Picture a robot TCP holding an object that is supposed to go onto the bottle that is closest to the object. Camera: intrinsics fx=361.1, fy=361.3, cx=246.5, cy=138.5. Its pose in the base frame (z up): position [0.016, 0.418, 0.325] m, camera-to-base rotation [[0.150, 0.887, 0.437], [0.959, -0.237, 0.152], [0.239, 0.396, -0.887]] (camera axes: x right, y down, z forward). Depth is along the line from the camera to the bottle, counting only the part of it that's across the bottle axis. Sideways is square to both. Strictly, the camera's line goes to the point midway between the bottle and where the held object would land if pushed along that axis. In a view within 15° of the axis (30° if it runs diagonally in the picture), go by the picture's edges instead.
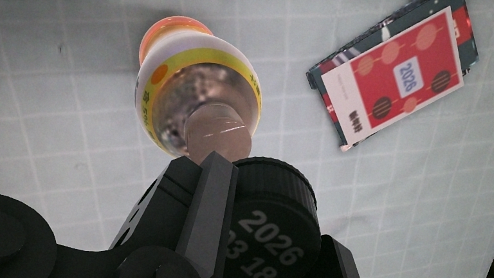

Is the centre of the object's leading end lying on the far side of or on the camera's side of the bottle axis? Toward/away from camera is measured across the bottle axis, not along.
camera's side
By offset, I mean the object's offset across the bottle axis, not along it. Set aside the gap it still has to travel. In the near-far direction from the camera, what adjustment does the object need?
Move it farther from the camera.
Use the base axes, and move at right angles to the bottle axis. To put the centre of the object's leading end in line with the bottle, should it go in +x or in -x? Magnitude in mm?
2.8 mm +x
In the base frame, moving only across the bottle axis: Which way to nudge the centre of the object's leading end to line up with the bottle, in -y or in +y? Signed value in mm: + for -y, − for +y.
3.0
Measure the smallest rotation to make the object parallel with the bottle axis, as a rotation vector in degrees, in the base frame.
[-16, 3, 0]
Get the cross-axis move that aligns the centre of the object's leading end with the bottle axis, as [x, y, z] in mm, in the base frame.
[2.8, -3.0, 0.0]
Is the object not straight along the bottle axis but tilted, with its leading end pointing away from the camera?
yes
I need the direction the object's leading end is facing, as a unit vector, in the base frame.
[0.04, 0.27, -0.96]
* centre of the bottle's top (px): (220, 146)
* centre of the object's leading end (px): (259, 206)
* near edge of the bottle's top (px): (208, 119)
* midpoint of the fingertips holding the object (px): (257, 240)
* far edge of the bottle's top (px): (232, 172)
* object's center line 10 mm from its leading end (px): (259, 229)
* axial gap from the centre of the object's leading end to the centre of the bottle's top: 46.4 mm
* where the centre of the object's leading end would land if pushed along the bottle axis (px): (227, 138)
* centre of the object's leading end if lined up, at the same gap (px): (250, 217)
